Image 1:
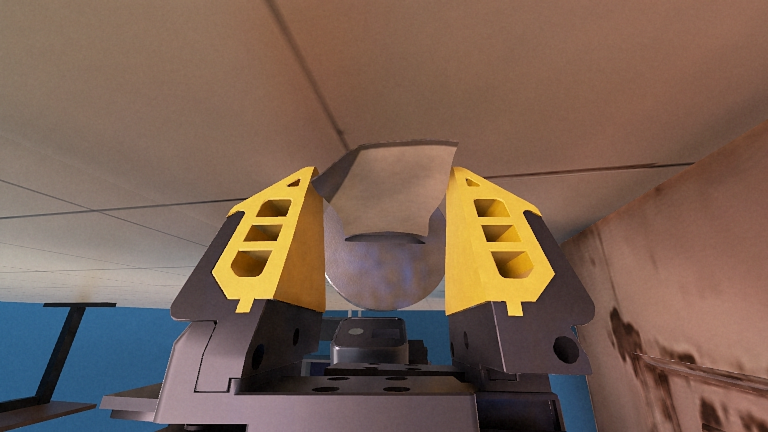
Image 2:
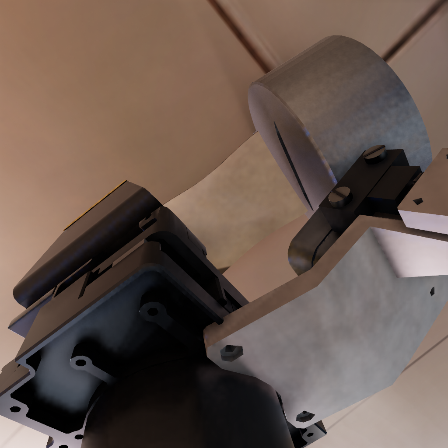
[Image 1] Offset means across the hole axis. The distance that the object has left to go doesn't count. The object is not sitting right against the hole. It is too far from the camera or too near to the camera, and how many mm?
Too far from the camera, by 2.2 mm.
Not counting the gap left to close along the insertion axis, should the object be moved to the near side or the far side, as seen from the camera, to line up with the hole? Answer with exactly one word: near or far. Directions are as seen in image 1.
near
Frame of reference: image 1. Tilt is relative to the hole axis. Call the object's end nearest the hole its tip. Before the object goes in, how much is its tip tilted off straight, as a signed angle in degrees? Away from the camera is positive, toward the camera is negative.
+2°
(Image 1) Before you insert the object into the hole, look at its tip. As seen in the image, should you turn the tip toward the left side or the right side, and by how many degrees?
The left side, 5 degrees
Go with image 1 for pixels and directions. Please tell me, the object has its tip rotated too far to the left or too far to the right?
Too far to the right.
